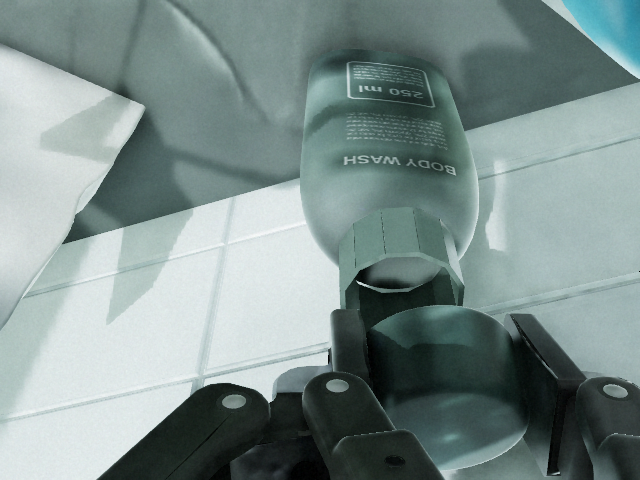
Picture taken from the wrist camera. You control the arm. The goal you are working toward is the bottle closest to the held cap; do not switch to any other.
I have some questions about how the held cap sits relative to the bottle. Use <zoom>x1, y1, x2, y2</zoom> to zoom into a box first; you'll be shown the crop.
<zoom>270, 140, 590, 460</zoom>
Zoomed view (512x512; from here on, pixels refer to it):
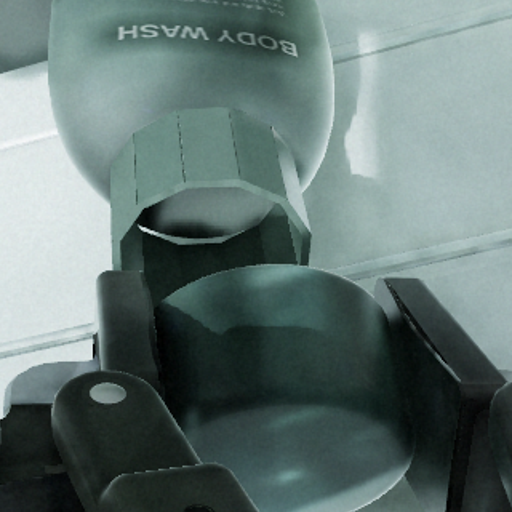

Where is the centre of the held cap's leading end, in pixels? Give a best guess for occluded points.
[260, 334]

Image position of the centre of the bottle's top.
[210, 256]

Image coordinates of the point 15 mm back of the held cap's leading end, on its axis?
[273, 418]

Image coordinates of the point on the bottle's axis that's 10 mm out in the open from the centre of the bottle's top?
[216, 300]

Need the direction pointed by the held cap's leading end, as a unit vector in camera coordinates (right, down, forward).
[0.00, -0.68, 0.74]

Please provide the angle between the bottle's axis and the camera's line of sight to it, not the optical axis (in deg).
43

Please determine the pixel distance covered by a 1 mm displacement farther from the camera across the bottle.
4.5

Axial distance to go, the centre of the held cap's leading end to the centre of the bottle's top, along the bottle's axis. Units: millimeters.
16 mm

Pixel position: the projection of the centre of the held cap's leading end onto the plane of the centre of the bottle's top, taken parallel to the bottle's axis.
[248, 264]

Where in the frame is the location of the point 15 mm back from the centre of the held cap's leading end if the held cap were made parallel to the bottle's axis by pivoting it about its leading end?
[274, 412]

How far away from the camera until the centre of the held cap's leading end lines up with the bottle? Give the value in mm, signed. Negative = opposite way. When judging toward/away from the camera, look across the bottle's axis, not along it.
-3

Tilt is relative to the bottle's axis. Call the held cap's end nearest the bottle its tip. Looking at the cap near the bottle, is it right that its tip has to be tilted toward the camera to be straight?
No

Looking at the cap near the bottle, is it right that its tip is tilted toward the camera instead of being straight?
Yes
